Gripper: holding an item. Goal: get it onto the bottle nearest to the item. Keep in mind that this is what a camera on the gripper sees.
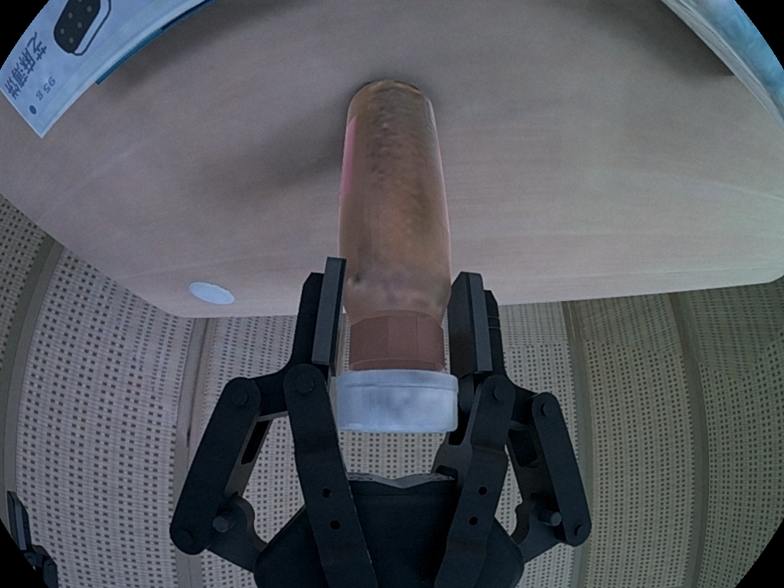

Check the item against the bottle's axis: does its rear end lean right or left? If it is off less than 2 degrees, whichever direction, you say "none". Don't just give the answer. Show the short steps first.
Leading end at (396, 381)
10 mm back along its center line: (396, 410)
If it were straight, that would be at (396, 410)
The difference has a component of 0.2 px right
At about 3.03 px/mm, that's 0.2 / 3.03 = 0.1 mm
Its rear end leans asin(0.1 / 10) = 1° that way, so its leading end points left
Final answer: none
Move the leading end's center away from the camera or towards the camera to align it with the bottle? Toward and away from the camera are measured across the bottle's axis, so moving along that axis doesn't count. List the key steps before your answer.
Leading end at (396, 381), bottle at (396, 369)
Gap along the axis ≈ 5.2 mm
Pushed straight on, it lands at (397, 366)
Its miss has a component of 3.3 px towards the camera
Scale that way ≈ 0.57 px/mm
Offset = 3.3 / 0.57 = 5.8 mm
Final answer: Away
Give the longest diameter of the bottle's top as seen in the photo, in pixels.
97 px
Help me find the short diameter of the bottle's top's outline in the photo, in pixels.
19 px
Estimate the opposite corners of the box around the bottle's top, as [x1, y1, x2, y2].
[347, 358, 444, 377]
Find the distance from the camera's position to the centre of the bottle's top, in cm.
11.3 cm
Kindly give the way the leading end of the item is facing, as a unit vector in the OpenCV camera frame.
[0.01, -0.90, 0.43]
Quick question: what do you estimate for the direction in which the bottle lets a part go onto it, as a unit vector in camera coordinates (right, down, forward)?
[0.02, -0.90, 0.43]
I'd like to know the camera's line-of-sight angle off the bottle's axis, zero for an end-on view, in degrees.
79 degrees
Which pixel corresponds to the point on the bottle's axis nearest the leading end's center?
(396, 383)
